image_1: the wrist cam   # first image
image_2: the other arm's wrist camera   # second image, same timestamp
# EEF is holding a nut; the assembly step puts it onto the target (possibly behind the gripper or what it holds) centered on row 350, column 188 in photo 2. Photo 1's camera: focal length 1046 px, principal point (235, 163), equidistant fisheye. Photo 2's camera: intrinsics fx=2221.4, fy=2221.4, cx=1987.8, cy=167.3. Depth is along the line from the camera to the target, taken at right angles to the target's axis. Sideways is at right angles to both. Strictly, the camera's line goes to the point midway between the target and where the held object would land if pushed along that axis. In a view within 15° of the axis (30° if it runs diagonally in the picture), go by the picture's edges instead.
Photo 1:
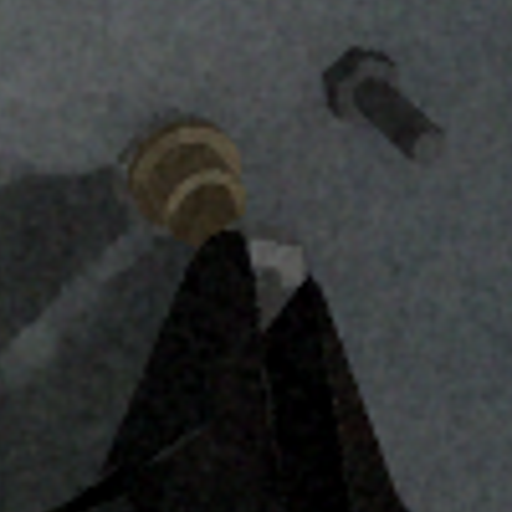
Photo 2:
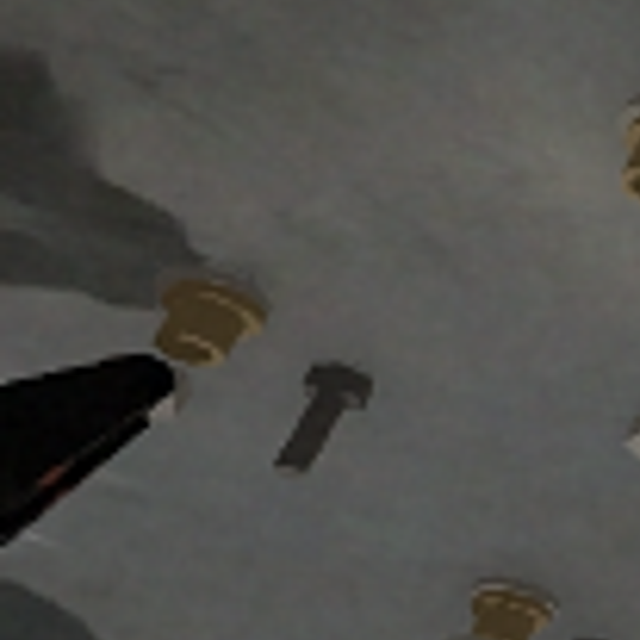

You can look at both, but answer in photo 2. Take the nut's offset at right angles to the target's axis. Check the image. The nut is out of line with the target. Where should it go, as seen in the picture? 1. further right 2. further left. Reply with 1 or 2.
1
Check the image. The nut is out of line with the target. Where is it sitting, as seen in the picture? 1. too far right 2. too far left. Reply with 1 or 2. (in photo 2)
2
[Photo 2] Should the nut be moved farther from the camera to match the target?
No
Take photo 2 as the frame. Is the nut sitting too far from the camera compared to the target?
Yes
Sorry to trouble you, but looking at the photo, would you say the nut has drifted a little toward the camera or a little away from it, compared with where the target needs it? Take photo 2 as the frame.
away
